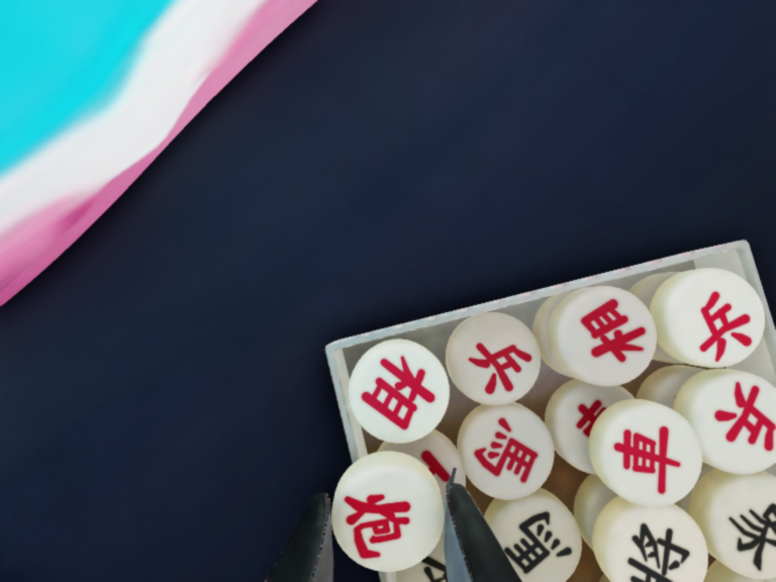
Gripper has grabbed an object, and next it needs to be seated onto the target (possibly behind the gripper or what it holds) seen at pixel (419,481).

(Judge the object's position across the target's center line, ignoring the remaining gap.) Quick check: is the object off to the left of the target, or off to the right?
It's off to the left.
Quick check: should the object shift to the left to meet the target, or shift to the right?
It should shift to the right.
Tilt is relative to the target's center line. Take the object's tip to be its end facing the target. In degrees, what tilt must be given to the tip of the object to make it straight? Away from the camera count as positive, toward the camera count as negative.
+9°
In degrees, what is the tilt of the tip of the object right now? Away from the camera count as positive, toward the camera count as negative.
-9°
